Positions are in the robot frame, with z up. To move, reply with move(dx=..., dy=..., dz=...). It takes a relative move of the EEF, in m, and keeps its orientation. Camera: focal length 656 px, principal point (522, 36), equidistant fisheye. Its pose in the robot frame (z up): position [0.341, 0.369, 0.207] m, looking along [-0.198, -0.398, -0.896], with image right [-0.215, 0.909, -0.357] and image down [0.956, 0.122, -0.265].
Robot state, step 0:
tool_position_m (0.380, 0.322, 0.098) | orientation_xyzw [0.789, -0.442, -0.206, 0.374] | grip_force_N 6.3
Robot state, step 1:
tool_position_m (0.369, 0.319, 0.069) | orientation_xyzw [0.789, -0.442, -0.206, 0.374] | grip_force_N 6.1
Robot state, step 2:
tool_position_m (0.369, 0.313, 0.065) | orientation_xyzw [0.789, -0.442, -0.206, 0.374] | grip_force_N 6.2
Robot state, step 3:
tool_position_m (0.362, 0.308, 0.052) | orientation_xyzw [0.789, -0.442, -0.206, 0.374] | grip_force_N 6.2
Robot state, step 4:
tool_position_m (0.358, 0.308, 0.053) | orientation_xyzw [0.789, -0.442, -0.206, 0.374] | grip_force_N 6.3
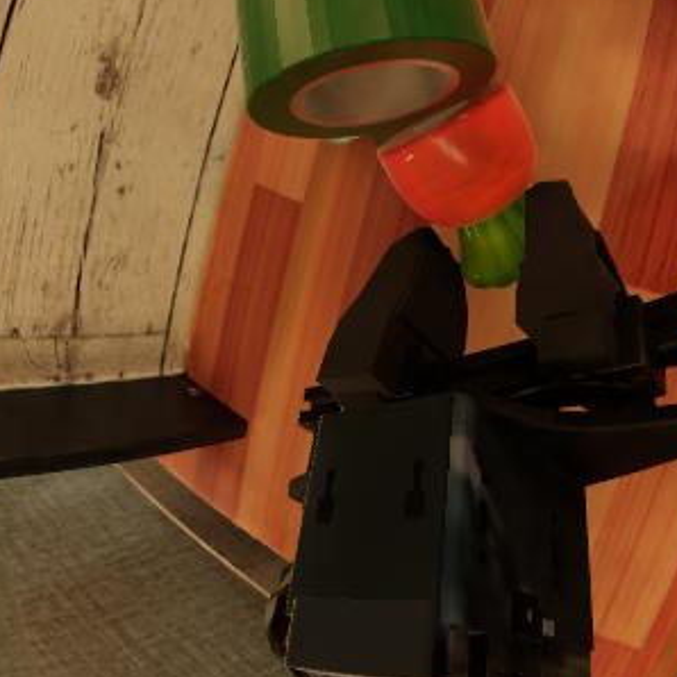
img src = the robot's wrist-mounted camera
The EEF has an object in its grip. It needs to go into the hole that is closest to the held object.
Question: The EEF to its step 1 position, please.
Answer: move(dx=0.011, dy=0.011, dz=0.016)
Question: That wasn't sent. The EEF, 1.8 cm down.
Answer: move(dx=0.000, dy=0.000, dz=-0.018)
